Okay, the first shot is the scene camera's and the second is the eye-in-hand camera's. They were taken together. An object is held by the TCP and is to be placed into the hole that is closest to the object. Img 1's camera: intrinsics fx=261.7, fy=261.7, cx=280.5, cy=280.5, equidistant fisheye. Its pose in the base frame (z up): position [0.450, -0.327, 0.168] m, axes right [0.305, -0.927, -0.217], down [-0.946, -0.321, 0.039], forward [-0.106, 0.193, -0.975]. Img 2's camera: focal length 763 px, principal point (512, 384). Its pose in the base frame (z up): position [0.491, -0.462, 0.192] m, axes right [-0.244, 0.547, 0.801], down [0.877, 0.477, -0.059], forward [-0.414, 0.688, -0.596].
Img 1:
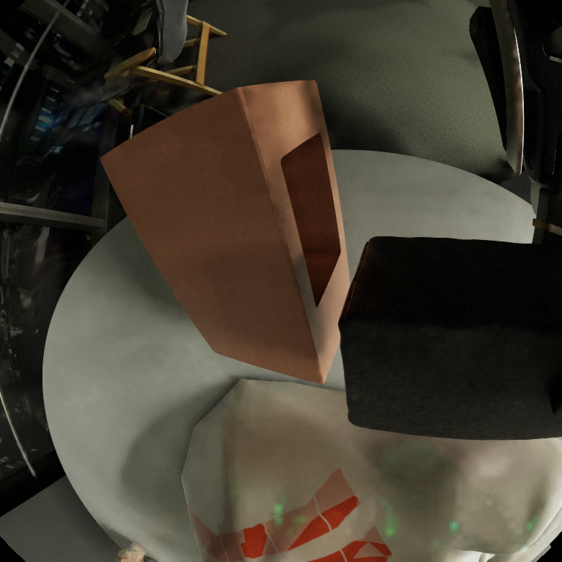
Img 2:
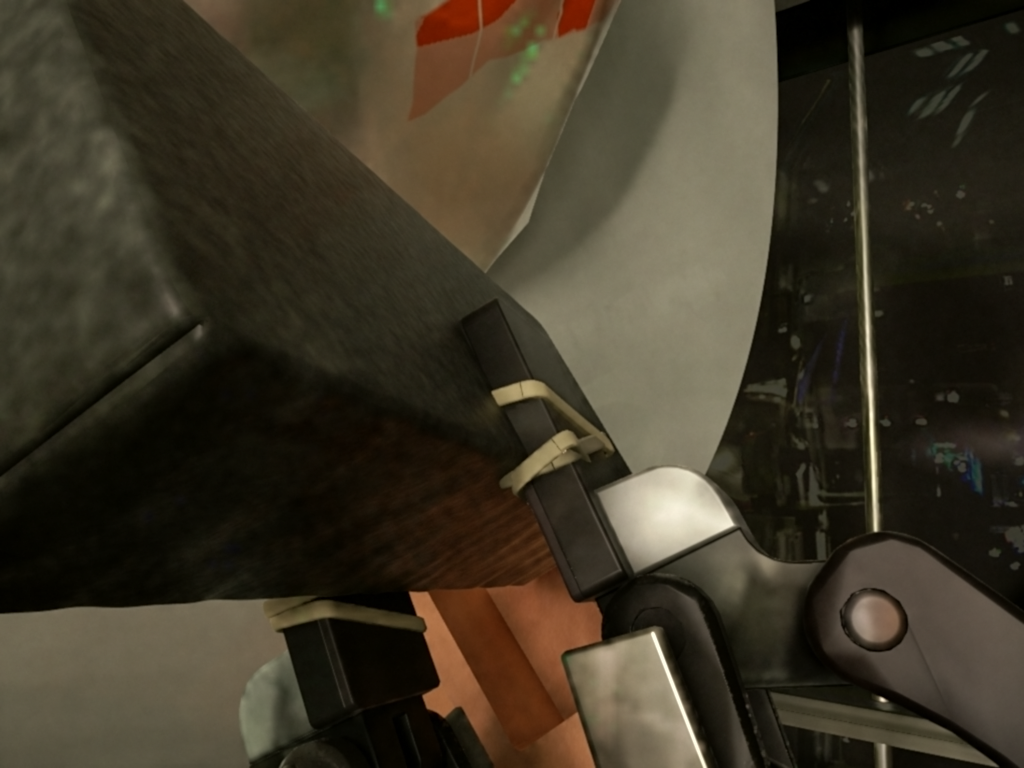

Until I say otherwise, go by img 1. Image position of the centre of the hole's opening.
(319, 218)
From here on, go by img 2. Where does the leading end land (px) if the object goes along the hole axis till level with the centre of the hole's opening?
(558, 463)
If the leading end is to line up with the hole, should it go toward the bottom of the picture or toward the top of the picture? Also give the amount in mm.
Down, 35.0 mm
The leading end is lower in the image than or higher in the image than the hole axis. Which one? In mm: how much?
Higher, 35.0 mm
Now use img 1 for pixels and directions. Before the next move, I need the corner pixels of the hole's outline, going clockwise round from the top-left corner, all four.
(279, 158), (320, 131), (341, 252), (316, 309)
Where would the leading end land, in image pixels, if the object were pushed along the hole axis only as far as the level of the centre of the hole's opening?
(302, 329)
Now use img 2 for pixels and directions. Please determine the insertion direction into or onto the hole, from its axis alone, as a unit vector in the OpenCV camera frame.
[0.35, 0.27, 0.90]
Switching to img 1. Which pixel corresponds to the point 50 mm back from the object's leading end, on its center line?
(526, 351)
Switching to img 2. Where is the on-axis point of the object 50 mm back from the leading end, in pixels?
(430, 405)
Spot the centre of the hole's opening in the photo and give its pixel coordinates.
(515, 611)
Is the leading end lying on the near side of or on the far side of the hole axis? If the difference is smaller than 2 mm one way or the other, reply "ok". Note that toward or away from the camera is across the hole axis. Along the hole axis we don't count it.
ok
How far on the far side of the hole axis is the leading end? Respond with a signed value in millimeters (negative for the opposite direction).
-1.2
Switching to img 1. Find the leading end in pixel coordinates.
(357, 339)
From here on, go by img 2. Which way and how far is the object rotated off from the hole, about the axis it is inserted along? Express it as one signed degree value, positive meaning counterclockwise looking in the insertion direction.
-6°
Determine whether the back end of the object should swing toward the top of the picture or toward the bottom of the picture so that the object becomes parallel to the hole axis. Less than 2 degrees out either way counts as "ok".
Up
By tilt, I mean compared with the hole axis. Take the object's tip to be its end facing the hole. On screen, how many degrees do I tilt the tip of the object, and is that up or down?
3°, down
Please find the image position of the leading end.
(535, 450)
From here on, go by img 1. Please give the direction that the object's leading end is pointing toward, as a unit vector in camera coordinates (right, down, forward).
[-0.88, -0.05, 0.47]
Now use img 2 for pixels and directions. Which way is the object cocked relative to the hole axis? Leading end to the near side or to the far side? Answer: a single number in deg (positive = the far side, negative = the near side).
0
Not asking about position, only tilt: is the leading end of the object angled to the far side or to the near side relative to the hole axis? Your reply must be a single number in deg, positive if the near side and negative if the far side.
0
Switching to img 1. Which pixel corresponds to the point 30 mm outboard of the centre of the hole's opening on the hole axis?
(416, 222)
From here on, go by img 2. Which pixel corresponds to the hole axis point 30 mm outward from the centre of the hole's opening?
(461, 611)
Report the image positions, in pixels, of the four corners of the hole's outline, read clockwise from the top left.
(410, 561), (514, 481), (637, 669), (517, 754)
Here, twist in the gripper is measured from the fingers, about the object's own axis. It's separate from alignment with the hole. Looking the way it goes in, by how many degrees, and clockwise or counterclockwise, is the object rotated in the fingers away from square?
It's rotated 4° counterclockwise away from square.
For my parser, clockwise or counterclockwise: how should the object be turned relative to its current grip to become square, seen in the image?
clockwise
